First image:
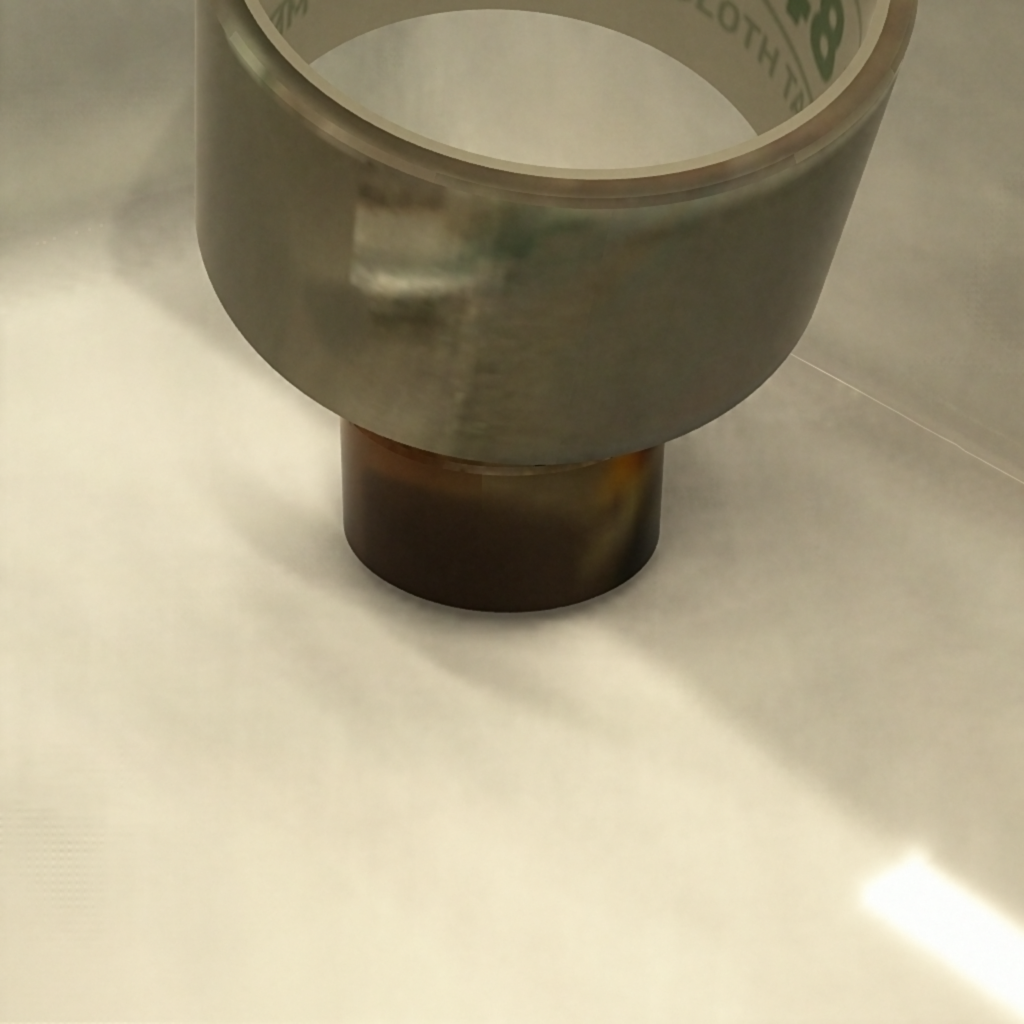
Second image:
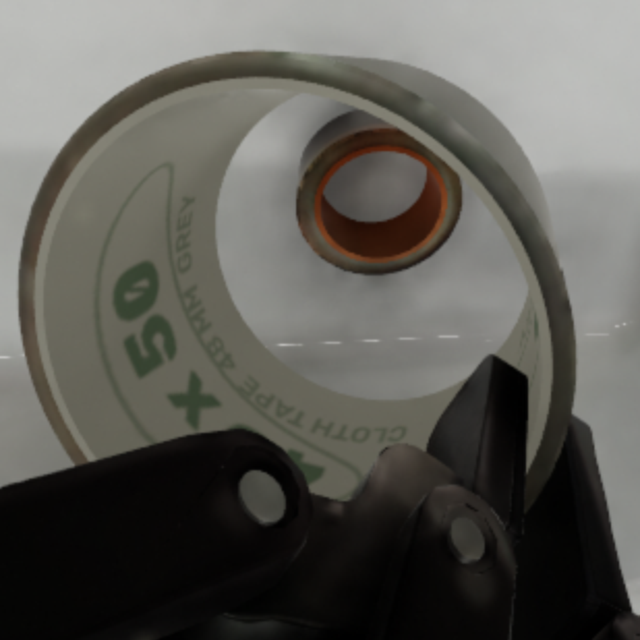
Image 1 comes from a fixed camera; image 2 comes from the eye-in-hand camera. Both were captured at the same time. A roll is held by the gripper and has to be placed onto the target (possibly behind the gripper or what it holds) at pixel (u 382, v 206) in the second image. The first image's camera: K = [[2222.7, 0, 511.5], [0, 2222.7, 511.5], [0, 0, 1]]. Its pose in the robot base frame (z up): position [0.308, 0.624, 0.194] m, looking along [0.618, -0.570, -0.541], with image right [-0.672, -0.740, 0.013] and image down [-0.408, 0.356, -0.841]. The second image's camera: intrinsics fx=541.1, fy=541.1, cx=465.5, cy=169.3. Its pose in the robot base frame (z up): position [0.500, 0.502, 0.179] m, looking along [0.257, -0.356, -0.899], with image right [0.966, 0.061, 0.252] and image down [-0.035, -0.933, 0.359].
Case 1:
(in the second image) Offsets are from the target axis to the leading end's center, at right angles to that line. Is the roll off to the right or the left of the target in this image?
The left
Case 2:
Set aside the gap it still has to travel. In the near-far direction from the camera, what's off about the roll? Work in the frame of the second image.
It's too near the camera.
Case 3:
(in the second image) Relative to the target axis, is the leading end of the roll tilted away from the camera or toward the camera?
Away
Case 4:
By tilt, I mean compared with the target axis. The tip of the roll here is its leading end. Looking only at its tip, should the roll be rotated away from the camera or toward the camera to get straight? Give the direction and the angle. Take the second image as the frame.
Toward the camera, 15°
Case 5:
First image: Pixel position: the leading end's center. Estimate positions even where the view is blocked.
[515, 207]
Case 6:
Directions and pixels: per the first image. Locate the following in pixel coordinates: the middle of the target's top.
[501, 384]
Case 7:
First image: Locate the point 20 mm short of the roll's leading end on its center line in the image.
[534, 100]
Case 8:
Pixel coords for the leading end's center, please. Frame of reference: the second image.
[370, 249]
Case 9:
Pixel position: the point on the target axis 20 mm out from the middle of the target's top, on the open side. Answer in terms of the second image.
[391, 238]
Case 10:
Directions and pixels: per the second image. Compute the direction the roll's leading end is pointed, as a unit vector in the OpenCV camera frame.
[0.09, -0.18, 0.98]
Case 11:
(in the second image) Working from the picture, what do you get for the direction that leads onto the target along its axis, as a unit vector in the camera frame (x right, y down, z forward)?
[-0.25, -0.36, 0.90]
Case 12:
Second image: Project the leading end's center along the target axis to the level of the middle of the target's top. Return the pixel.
[360, 195]
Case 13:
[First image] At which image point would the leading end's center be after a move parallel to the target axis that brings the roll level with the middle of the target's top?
[512, 410]
